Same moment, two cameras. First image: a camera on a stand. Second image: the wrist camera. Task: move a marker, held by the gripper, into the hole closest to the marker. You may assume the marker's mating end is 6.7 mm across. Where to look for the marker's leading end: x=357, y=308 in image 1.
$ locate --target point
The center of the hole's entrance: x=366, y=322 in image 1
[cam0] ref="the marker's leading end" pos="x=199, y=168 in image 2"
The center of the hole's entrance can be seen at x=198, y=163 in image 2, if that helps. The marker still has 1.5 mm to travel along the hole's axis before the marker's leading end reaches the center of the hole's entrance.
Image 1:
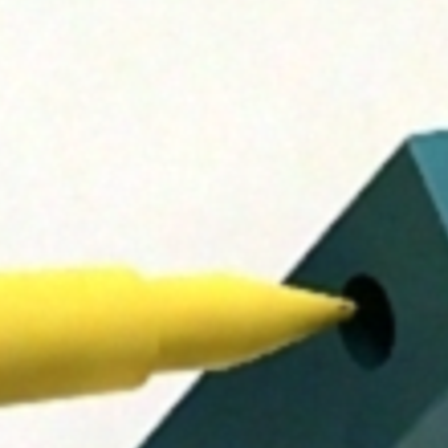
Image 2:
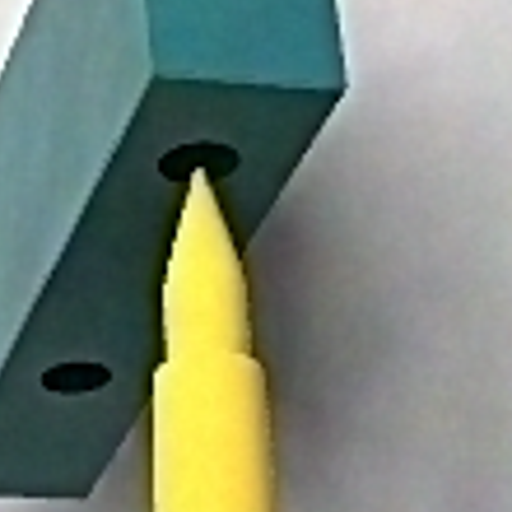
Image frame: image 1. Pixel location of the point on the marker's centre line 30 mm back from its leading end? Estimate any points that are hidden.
x=38, y=335
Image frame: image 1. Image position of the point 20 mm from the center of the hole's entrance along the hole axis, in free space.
x=161, y=351
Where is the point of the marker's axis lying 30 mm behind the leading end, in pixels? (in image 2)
x=213, y=455
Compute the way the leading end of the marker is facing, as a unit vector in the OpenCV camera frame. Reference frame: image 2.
[-0.01, -0.88, 0.47]
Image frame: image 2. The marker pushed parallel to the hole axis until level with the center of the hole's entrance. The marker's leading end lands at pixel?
x=198, y=154
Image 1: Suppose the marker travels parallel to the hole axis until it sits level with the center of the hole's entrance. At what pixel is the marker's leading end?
x=372, y=306
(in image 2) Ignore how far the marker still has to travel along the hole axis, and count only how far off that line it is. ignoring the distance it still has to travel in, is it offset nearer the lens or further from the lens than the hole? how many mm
nearer the lens, 1.6 mm
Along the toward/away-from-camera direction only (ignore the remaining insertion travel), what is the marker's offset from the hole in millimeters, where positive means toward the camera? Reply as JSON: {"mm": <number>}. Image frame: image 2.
{"mm": 1.6}
